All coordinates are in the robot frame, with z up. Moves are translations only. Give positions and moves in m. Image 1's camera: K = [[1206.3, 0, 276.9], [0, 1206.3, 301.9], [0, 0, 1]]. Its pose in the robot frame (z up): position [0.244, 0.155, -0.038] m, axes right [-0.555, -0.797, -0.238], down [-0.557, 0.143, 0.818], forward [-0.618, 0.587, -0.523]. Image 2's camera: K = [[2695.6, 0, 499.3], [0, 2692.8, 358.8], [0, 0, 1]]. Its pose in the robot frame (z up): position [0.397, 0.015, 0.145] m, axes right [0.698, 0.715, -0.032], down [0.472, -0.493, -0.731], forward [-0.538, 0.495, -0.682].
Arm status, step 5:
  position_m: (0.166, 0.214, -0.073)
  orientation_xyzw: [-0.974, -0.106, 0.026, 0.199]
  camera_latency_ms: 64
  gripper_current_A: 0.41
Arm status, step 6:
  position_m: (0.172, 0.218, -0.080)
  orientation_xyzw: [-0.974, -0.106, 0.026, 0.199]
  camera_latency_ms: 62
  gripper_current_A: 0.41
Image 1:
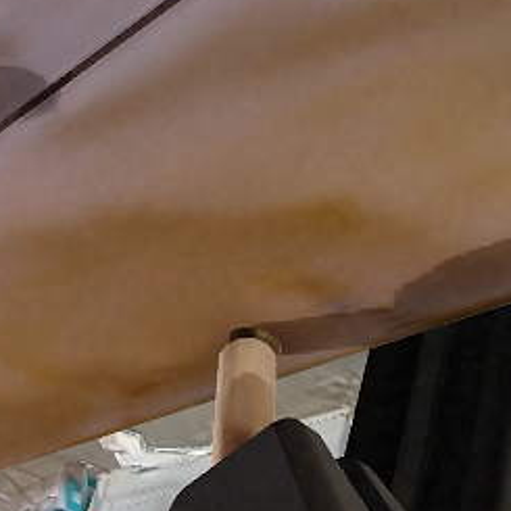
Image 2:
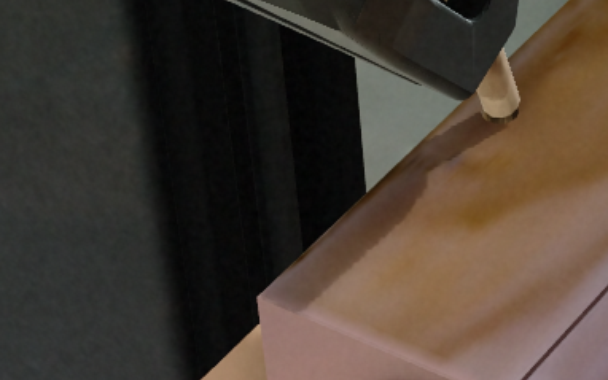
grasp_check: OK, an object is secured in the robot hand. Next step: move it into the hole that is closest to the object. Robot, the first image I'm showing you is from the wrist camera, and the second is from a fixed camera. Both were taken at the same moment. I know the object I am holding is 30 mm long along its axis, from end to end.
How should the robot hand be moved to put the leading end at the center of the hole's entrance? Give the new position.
(0.172, 0.218, -0.082)
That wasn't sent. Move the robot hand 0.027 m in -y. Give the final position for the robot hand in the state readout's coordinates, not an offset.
(0.172, 0.191, -0.080)
